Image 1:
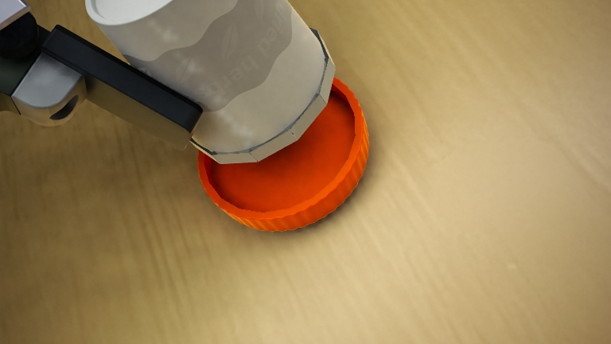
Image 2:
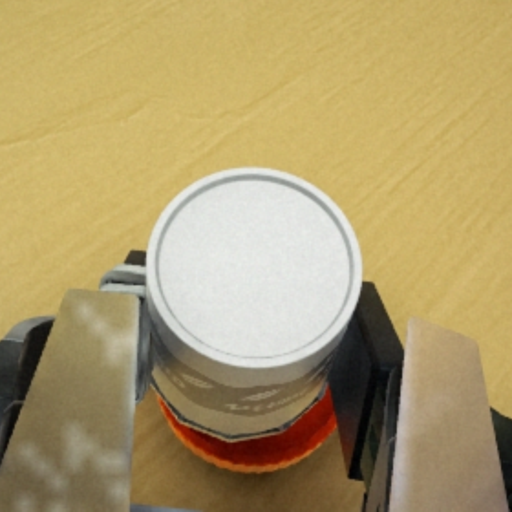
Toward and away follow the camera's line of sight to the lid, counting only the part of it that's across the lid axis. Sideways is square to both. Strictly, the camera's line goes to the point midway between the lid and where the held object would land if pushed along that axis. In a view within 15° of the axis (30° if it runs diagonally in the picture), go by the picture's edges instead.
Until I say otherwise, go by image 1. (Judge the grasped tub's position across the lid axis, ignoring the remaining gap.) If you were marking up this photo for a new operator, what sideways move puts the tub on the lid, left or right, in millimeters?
Left, 2.9 mm

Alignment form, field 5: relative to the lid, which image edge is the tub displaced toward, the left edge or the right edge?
Right edge

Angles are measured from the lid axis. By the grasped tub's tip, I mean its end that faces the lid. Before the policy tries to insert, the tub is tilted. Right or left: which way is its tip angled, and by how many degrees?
Right, 5 degrees

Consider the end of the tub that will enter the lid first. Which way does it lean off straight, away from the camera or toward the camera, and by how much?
Toward the camera, 7°

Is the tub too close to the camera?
No.

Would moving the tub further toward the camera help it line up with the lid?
Yes

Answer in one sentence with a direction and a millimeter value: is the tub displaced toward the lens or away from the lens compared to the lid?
It is displaced 4.1 mm away from the lens.
